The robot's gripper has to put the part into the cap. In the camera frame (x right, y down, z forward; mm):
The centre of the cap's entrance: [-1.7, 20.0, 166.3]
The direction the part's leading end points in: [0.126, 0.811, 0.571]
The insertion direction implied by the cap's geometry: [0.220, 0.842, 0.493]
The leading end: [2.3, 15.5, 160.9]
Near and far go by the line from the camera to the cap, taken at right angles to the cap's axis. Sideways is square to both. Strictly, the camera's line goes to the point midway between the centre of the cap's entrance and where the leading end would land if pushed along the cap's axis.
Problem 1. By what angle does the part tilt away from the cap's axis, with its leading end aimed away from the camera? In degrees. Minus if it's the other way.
6
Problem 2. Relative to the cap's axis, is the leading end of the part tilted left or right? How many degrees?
Left, 5 deg
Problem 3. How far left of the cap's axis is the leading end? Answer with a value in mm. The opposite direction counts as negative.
-4.9
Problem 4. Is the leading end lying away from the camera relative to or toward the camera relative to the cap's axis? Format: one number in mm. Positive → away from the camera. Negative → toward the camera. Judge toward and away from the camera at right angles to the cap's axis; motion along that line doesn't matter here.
-3.3
